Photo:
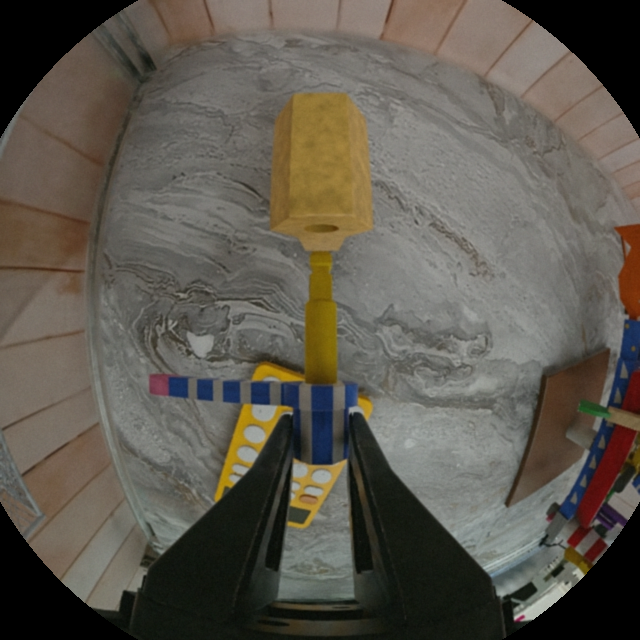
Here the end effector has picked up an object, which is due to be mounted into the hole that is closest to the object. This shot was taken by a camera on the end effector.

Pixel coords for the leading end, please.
(320, 253)

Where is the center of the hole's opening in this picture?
(321, 228)

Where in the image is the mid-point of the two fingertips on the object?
(321, 425)

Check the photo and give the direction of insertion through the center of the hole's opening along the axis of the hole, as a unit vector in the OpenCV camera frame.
[-0.01, -0.99, -0.12]

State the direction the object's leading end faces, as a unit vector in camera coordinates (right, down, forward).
[0.00, -0.99, 0.16]

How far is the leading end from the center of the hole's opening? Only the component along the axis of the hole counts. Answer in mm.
11.2 mm

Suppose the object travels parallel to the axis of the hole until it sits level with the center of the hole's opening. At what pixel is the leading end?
(320, 226)

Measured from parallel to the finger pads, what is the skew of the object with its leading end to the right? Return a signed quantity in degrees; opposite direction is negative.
-1

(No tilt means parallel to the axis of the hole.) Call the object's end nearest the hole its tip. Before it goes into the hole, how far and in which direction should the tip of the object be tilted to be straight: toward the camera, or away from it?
16° toward the camera

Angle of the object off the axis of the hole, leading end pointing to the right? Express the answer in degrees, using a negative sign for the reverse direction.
0

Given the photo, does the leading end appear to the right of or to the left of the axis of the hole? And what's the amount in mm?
0.3 mm left
